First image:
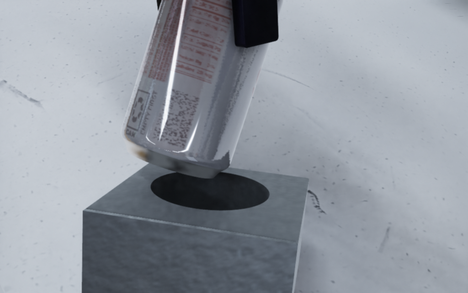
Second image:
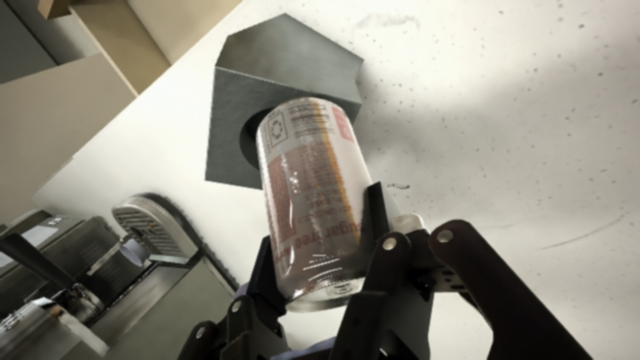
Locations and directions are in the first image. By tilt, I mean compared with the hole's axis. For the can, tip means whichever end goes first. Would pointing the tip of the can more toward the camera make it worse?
Yes
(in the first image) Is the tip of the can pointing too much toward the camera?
Yes
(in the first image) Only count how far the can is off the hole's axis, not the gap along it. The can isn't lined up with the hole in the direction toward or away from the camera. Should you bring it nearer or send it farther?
Nearer
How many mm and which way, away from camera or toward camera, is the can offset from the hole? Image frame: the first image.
11.9 mm away from the camera.
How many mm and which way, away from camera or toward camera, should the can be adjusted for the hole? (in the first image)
11.9 mm toward the camera.
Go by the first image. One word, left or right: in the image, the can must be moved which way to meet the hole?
right
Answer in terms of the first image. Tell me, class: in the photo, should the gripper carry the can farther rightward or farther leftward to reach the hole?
It should carry it farther rightward.
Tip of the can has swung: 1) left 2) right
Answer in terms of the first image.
1
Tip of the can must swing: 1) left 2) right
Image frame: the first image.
2
